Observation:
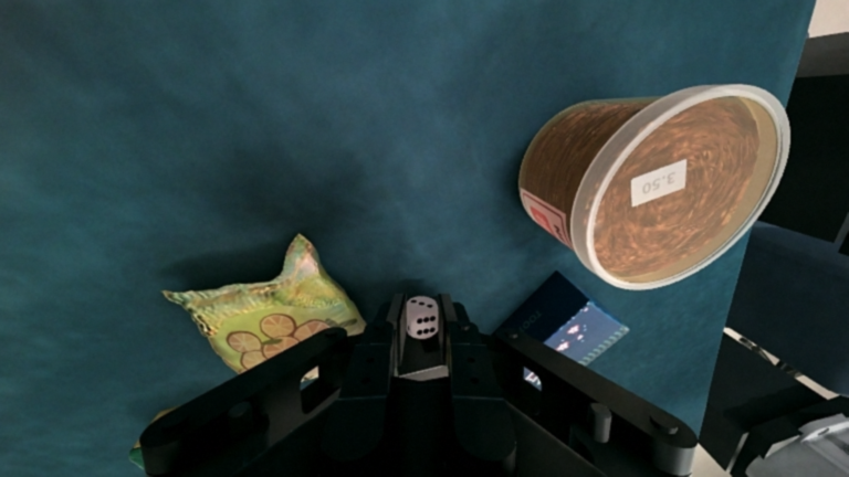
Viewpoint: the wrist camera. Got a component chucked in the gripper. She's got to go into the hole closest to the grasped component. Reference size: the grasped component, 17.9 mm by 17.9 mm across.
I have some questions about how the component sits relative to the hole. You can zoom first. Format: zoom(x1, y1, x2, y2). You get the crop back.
zoom(350, 280, 470, 400)
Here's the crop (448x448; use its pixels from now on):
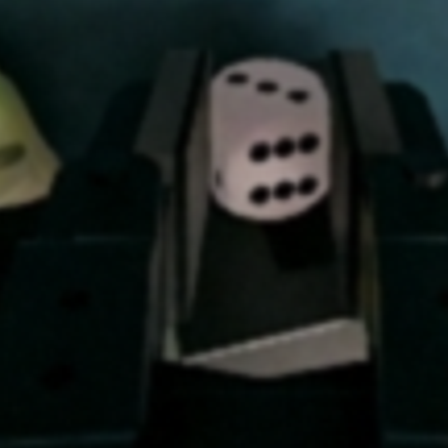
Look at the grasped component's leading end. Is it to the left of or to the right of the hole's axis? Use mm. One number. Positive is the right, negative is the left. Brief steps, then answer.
Leading end at [266, 184], hole at [319, 214]
Gap along the axis ≈ 2.9 mm
Pushed straight in, it lands at [266, 197]
Its miss has a component of 53.3 px to the left
Scale that way ≈ 6.25 px/mm
Offset = 53.3 / 6.25 = 8.5 mm
Answer: -8.5
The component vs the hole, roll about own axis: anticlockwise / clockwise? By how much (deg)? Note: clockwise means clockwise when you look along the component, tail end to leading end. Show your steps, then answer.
Across its leading end, its midline runs from [212, 194] to [318, 174]
Matched to the hole, that would run from [212, 193] to [318, 175]
So it's rolled about 2° anticlockwise
Answer: Anticlockwise, 2°
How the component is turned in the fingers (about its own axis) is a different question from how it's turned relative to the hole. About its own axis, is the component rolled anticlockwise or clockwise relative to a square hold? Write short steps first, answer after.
Across its leading end, its midline runs from [212, 194] to [318, 174]
Square in the fingers, that would run from [211, 183] to [321, 184]
So it's rolled about 18° anticlockwise
Answer: Anticlockwise
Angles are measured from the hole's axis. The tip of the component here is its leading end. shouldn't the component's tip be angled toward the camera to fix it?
no
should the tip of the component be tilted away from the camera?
yes
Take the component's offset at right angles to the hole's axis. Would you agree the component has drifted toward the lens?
No
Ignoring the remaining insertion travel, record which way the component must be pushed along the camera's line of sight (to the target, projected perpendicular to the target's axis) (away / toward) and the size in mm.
Toward, 3.3 mm
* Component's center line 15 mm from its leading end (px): [267, 102]
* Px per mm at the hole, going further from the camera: 4.9
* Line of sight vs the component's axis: 53°
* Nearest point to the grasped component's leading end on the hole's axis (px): [319, 201]
